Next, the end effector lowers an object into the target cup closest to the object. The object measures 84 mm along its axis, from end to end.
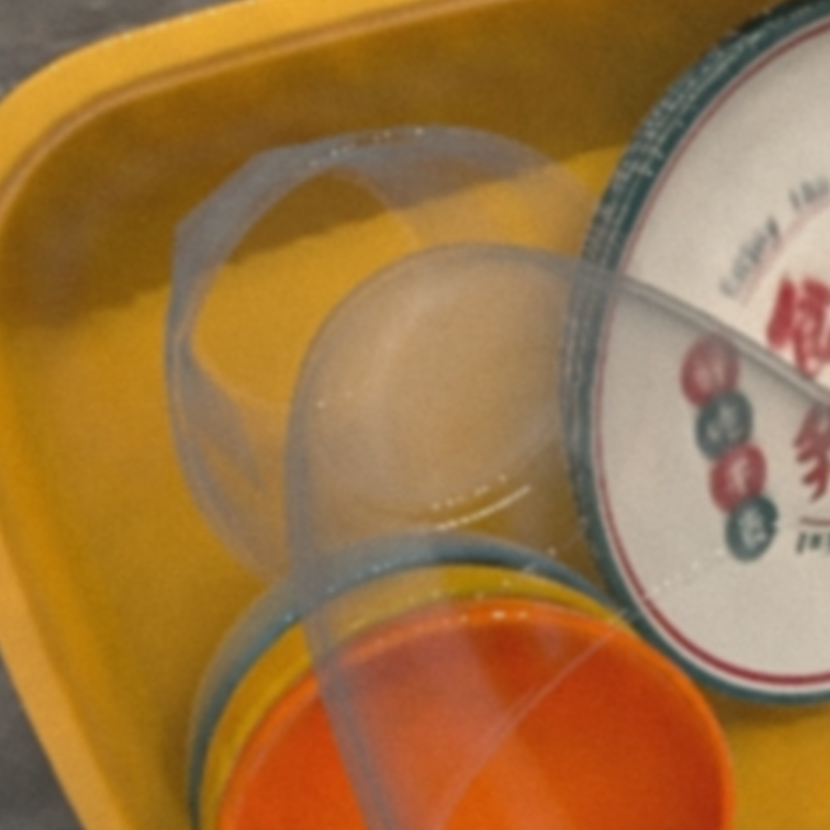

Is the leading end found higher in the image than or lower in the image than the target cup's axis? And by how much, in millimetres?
higher, 3.4 mm

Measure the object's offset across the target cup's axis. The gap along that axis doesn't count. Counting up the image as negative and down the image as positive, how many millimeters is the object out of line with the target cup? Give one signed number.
-3.4 mm

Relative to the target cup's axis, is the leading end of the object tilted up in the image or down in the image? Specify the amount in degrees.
up, 15 degrees

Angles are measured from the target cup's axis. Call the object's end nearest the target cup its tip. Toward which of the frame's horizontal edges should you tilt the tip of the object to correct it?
Toward the bottom edge
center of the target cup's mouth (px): [430, 388]
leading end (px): [442, 382]
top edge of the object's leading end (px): [456, 240]
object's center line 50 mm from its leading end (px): [597, 588]
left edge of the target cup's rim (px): [184, 418]
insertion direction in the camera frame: [-0.43, -0.19, 0.88]
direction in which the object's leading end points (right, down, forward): [-0.42, -0.44, 0.80]
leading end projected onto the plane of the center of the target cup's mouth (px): [422, 368]
